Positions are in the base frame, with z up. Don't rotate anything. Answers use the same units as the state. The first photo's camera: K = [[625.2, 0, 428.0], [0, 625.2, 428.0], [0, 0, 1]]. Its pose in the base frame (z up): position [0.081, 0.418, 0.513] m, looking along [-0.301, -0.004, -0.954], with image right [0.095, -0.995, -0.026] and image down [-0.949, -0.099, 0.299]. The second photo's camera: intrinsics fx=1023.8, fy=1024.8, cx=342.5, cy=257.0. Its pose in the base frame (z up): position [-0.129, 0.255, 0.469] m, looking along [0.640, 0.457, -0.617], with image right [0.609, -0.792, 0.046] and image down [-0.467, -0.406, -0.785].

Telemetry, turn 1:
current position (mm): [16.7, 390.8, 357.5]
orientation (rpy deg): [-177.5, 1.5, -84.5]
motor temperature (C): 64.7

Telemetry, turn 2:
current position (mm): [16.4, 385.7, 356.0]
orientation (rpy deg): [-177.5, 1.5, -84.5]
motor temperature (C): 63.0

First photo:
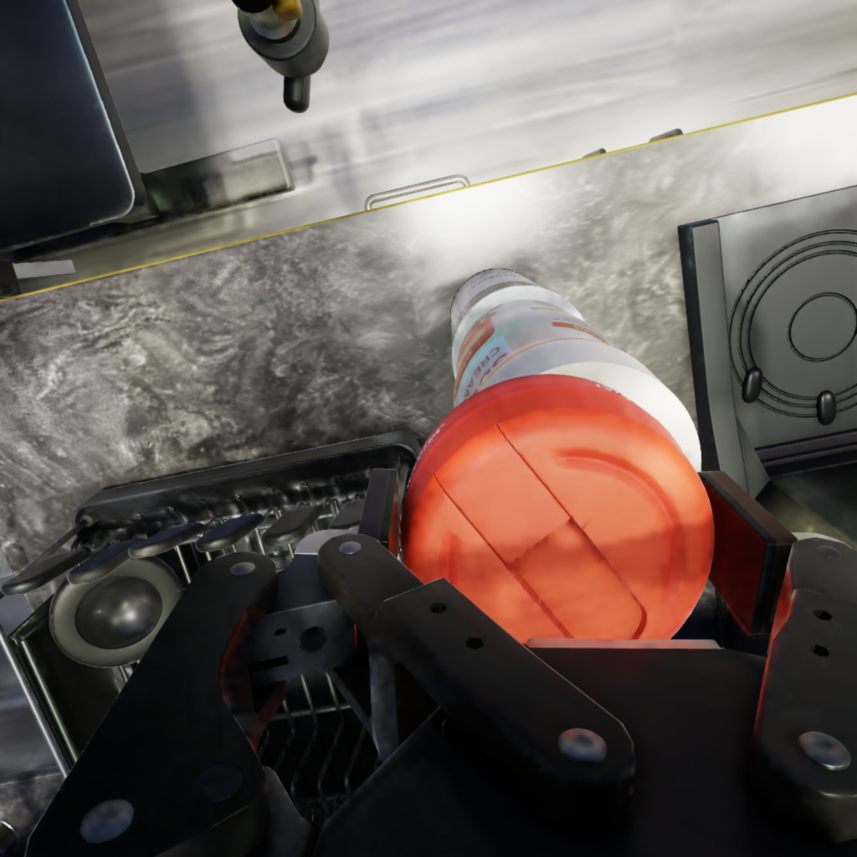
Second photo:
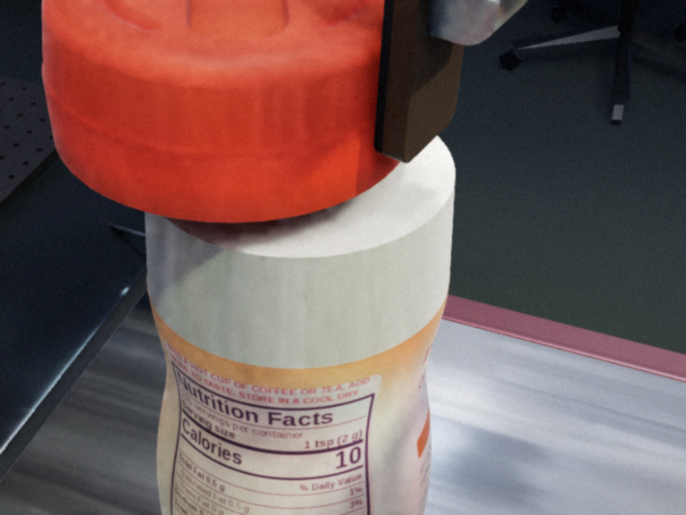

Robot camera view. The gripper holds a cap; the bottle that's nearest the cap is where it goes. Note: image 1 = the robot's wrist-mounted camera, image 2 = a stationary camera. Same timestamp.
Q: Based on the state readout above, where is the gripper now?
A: [16.4, 385.7, 356.0]

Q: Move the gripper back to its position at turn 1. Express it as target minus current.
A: [0.3, 5.1, 1.5]

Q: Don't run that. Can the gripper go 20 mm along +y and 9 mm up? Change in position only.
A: [0.0, 20.0, 9.0]

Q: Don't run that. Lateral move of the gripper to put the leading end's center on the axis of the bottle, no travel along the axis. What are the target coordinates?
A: [22.9, 373.0, 356.0]
